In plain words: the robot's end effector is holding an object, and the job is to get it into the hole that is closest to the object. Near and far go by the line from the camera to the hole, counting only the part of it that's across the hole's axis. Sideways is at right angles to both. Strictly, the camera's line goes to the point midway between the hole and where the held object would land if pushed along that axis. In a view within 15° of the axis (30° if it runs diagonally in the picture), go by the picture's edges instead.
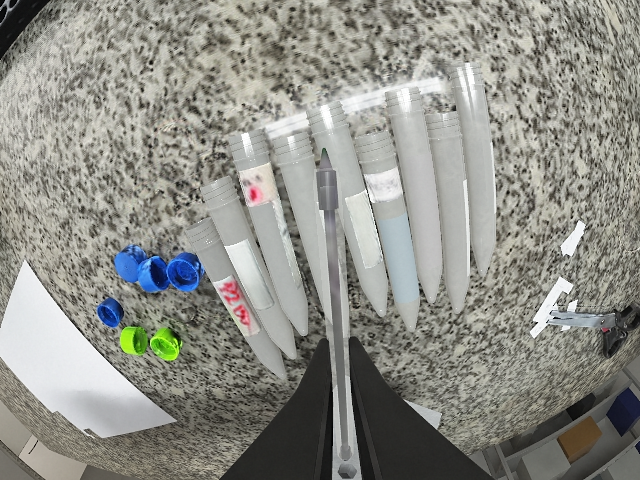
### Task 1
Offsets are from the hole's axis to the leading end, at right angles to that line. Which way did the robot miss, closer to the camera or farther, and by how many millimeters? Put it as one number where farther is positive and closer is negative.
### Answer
+2 mm
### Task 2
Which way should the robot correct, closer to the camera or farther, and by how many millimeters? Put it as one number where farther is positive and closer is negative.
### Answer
-2 mm
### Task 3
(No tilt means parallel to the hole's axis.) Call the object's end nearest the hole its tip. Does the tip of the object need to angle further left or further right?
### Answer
Further left
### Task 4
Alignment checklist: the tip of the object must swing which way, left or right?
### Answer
left
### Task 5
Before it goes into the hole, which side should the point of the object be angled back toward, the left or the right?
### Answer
It should be angled back toward the left.
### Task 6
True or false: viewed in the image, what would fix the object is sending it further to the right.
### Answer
True
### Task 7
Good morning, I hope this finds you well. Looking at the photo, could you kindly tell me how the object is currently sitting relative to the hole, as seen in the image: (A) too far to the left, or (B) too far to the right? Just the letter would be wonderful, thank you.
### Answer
A
